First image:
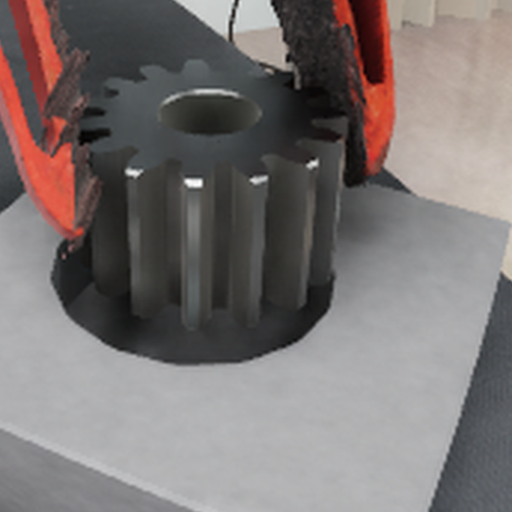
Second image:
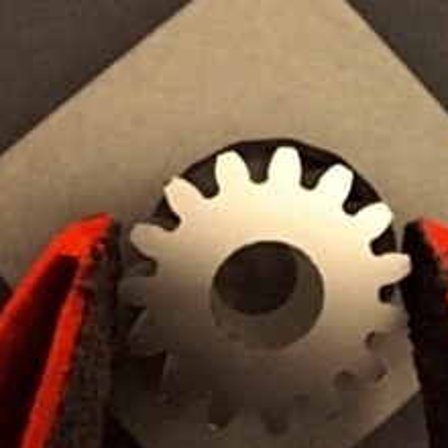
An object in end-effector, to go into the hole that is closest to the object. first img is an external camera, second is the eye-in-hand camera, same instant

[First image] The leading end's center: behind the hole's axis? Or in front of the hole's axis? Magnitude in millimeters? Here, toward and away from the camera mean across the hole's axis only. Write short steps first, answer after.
Leading end at [208, 249], hole at [193, 268]
Gap along the axis ≈ 1.9 mm
Pushed straight in, it lands at [207, 259]
Its miss has a component of 9.7 px away from the viewer
Scale that way ≈ 3.6 px/mm
Offset = 9.7 / 3.6 = 2.7 mm
Answer: Behind, 2.7 mm

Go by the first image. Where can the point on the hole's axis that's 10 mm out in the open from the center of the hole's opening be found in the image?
[196, 217]

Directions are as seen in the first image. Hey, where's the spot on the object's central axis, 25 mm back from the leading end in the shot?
[208, 113]

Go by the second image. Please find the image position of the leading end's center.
[254, 273]

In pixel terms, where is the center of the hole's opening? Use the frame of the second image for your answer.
[271, 264]

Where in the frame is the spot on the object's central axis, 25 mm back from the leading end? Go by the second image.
[267, 295]

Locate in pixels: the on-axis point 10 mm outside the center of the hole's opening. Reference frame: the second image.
[276, 269]

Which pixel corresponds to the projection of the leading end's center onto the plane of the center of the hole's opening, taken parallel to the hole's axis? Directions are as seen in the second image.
[254, 272]

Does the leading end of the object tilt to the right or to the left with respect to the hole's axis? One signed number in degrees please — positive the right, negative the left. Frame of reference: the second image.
-1
